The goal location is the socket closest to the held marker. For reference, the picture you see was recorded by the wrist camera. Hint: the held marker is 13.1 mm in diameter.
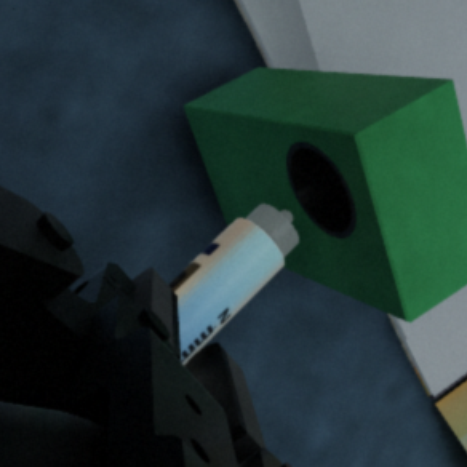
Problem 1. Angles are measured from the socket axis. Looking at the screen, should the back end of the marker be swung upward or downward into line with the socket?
upward
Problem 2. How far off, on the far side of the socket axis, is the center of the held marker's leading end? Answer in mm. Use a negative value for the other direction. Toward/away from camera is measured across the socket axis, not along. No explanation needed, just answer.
7.6
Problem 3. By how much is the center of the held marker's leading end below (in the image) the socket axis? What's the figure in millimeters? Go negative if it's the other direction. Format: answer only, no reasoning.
0.8
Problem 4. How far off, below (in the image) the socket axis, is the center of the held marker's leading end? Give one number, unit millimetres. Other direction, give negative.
0.8
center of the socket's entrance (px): (319, 190)
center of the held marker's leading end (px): (290, 212)
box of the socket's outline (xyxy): [290, 148, 351, 232]
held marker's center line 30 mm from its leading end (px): (185, 315)
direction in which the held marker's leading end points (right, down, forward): [0.70, -0.67, 0.25]
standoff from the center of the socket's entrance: 4.1 mm
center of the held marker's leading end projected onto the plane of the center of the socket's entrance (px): (306, 203)
